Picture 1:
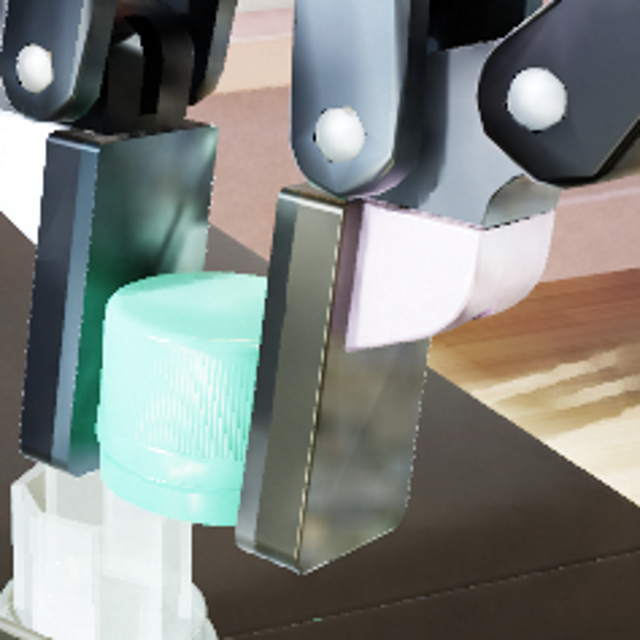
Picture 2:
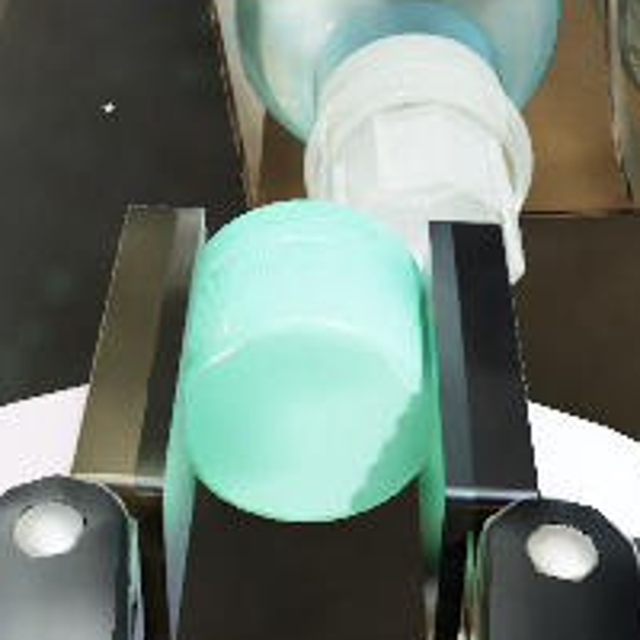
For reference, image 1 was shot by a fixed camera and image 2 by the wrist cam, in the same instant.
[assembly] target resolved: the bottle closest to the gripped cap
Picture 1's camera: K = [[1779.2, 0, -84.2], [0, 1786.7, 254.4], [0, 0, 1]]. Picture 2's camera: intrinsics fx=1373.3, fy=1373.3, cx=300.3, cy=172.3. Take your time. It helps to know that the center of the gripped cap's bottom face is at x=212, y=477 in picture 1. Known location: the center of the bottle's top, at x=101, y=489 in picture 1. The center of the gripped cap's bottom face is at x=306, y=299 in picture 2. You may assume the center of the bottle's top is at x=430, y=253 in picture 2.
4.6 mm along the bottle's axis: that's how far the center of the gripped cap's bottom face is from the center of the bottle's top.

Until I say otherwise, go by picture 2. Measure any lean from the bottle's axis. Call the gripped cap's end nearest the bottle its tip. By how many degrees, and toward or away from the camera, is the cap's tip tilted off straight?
4 degrees, toward the camera.
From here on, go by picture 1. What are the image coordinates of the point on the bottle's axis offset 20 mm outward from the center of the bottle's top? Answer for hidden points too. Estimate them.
x=101, y=324
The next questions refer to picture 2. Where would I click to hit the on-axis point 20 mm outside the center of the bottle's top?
x=447, y=364
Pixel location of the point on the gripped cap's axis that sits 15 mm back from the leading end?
x=305, y=395
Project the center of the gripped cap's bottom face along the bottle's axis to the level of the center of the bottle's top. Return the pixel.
x=306, y=276
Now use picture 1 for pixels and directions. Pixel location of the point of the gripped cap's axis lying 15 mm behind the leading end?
x=221, y=346
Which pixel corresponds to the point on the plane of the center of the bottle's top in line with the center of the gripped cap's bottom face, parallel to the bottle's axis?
x=211, y=514
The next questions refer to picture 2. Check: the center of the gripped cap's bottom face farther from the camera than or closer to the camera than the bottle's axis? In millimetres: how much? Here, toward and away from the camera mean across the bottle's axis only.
Farther, 1.9 mm
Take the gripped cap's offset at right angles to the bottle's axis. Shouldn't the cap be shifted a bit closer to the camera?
Yes
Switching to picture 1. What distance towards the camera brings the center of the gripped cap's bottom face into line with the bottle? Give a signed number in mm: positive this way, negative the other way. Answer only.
-5.3
